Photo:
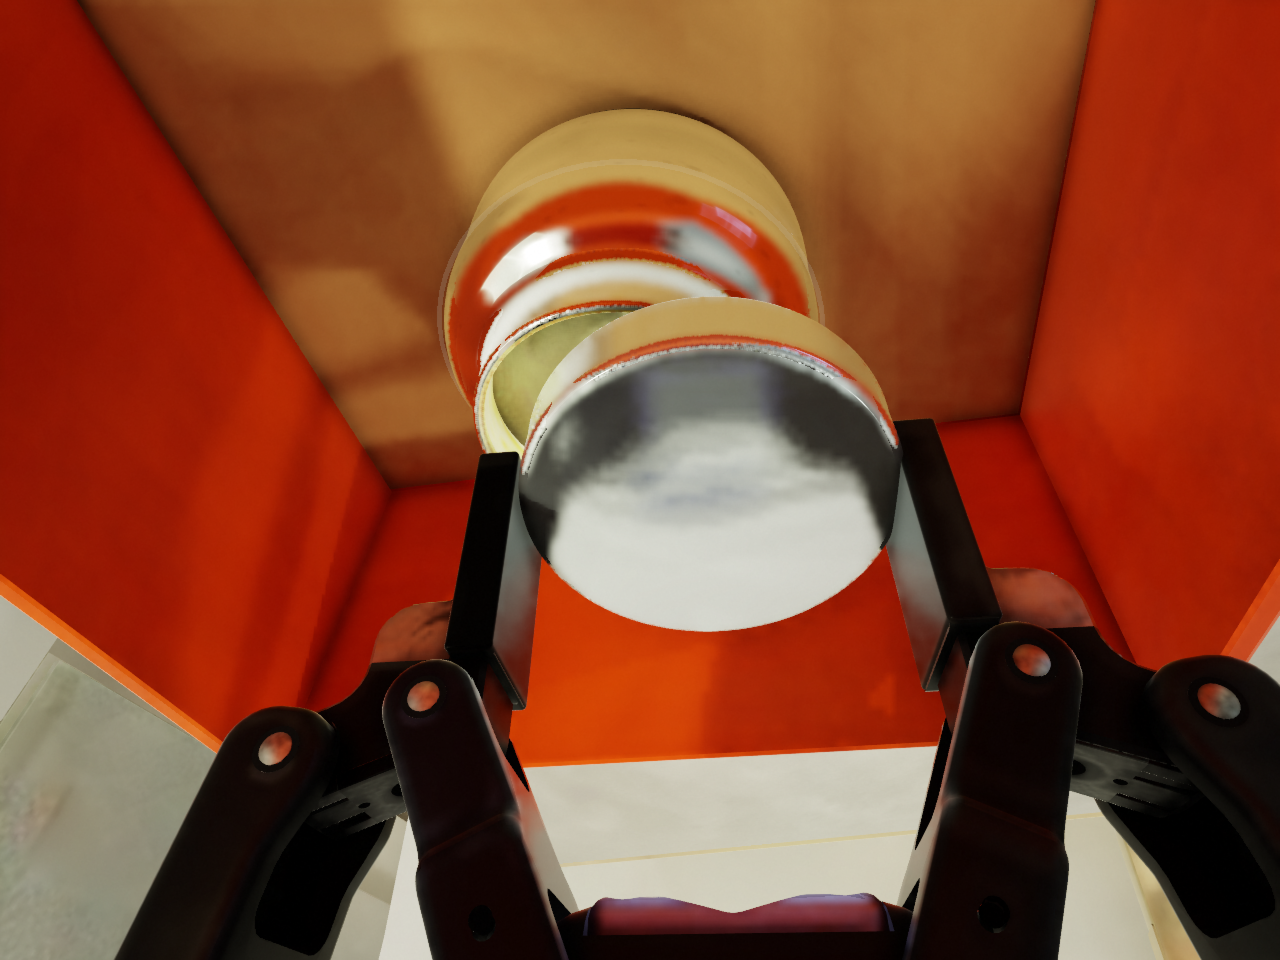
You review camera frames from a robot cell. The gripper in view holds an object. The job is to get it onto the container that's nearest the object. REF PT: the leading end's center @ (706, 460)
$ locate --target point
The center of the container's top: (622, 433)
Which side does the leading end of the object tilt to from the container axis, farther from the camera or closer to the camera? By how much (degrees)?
6° farther
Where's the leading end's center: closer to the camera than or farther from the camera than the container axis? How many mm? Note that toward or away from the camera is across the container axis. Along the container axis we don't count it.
5.1 mm closer
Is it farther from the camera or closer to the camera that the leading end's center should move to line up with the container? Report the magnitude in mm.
5.1 mm farther
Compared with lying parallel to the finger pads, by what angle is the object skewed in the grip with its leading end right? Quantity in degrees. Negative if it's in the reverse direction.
0
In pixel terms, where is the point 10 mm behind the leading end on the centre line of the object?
(708, 496)
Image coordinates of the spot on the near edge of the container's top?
(620, 301)
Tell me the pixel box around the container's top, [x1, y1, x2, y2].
[471, 303, 775, 531]
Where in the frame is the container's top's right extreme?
(775, 438)
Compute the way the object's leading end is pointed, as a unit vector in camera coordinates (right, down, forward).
[0.04, -0.63, 0.78]
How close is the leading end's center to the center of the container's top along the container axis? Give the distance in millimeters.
12.2 mm
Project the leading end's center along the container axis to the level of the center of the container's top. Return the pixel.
(705, 415)
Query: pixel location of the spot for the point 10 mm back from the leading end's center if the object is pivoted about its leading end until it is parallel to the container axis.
(707, 501)
